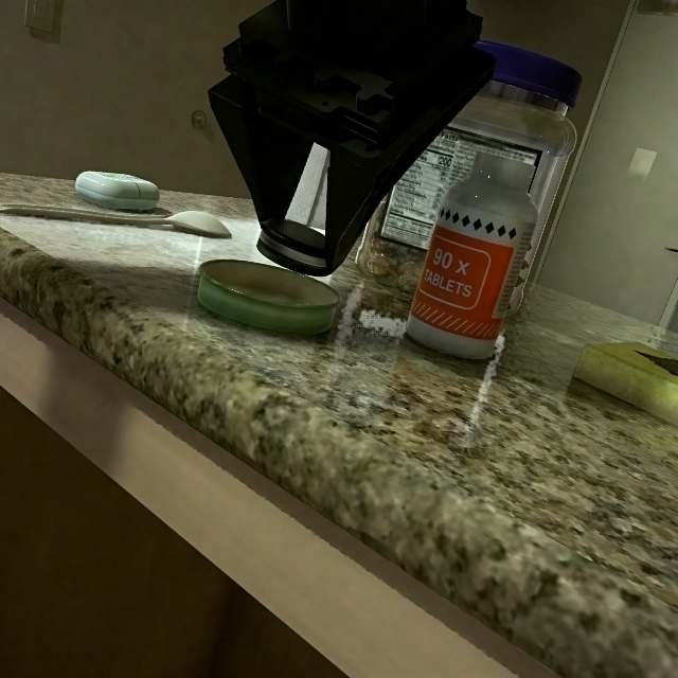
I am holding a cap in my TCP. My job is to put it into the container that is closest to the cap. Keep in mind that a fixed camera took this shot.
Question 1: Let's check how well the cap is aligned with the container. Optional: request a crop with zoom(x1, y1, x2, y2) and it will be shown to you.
zoom(190, 80, 500, 390)
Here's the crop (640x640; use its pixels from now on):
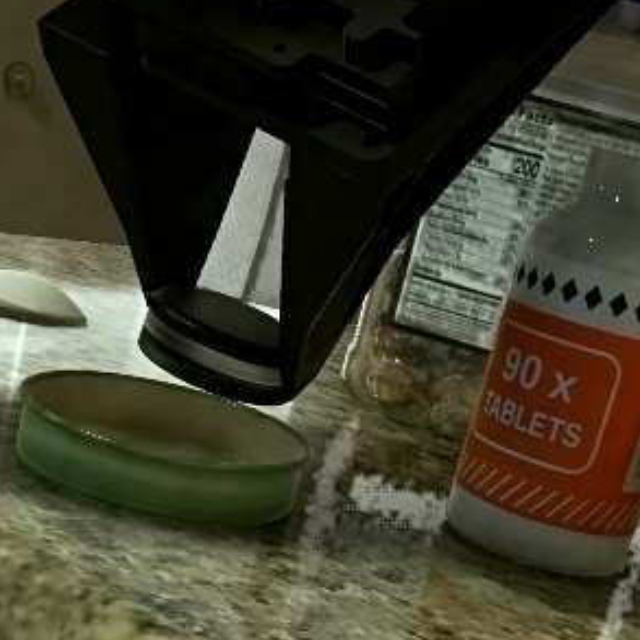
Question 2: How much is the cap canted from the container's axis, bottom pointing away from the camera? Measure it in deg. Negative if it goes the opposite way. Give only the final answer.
4.9
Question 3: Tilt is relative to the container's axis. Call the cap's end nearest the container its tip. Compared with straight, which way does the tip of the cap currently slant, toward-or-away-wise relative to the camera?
Away from the camera
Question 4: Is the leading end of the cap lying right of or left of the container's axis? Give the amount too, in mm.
right, 8.2 mm
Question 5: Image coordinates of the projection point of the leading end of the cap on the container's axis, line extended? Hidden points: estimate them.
(180, 365)
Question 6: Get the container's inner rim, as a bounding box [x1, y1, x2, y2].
[28, 371, 305, 463]
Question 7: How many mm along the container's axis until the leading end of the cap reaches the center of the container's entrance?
12.5 mm
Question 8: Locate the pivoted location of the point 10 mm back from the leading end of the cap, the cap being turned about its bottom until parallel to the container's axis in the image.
(223, 330)
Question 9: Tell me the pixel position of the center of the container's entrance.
(169, 414)
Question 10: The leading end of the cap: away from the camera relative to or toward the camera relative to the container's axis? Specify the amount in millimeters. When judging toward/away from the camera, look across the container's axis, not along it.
Hard to tell from this view: probably between 2.0 mm away and 12.0 mm away. I'd look again from closer, or from another side.
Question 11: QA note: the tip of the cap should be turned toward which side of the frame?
Right
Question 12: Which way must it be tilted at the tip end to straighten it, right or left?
right
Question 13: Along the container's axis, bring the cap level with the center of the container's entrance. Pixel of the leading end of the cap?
(203, 418)
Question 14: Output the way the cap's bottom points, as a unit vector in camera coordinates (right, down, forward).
[-0.37, 0.86, 0.36]
